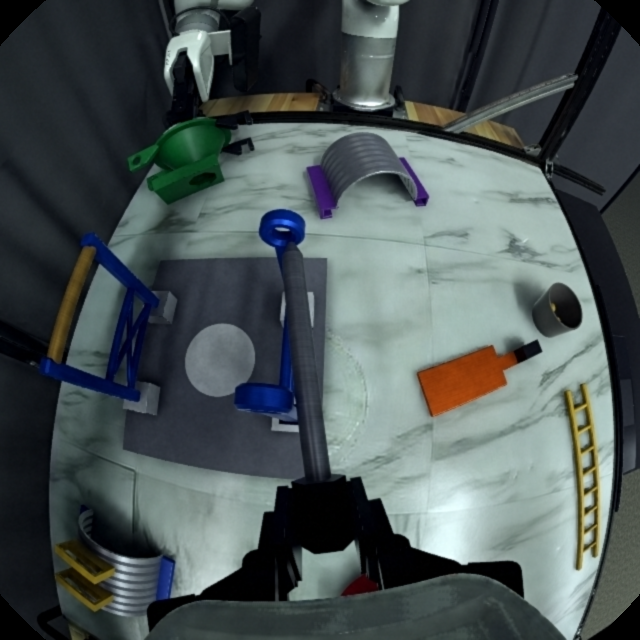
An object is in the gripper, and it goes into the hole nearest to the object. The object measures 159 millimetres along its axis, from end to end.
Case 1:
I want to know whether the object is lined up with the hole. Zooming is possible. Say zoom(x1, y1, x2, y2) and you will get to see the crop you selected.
zoom(240, 210, 340, 310)
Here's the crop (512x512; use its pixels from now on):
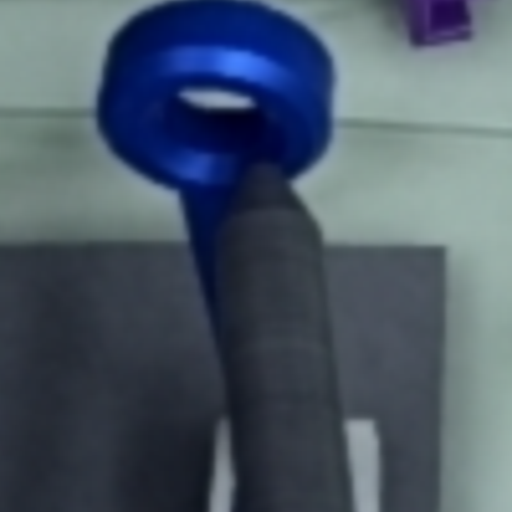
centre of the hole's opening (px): (210, 138)
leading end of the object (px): (261, 171)
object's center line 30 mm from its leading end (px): (284, 405)
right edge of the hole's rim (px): (281, 146)
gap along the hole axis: 6.5 mm
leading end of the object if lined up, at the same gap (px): (204, 182)
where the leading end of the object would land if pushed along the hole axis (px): (266, 126)
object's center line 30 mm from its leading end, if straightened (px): (236, 404)
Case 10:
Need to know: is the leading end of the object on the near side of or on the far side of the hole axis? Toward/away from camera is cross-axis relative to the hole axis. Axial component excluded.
near side
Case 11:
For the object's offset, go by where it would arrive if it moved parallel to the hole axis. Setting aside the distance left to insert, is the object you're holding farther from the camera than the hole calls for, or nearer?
Nearer
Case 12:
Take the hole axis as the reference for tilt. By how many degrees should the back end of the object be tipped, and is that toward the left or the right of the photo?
9°, toward the left.
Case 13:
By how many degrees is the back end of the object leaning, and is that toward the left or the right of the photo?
9°, toward the right.
